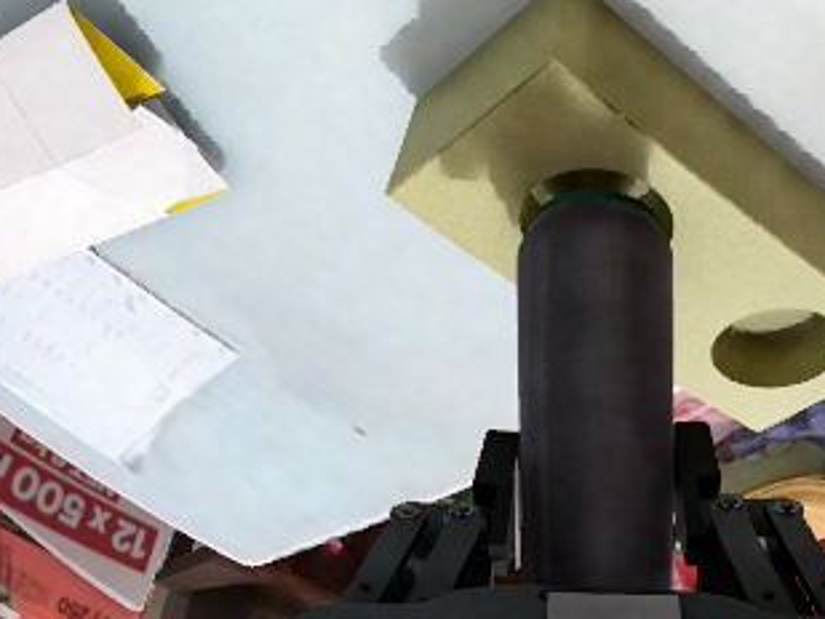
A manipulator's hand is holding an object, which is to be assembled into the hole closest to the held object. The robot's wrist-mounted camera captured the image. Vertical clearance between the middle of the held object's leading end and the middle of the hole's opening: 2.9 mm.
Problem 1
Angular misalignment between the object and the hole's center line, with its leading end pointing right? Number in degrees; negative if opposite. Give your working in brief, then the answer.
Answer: Leading end at (594, 235)
50 mm back along its center line: (596, 403)
If it were straight, that would be at (583, 396)
The difference has a component of 13.3 px right
At about 4.64 px/mm, that's 13.3 / 4.64 = 2.9 mm
Its tail end leans asin(2.9 / 50) = 3° that way, so its leading end points left
So: -3
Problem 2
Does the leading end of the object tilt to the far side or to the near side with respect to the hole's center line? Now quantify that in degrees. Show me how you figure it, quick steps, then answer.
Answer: If it were straight, the object would be seen about 46° from end-on
It's seen about 49° from end-on
Its tail end leans 49 - 46 = 3° to the far side, so its leading end points to the near side
So: Near side, 3°
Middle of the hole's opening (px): (596, 226)
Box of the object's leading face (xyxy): [526, 189, 662, 277]
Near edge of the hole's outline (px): (600, 168)
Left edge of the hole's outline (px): (518, 219)
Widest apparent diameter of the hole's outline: 155 px
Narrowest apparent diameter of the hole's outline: 108 px
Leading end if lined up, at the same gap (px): (595, 234)
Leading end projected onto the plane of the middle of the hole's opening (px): (595, 227)
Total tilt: 4°
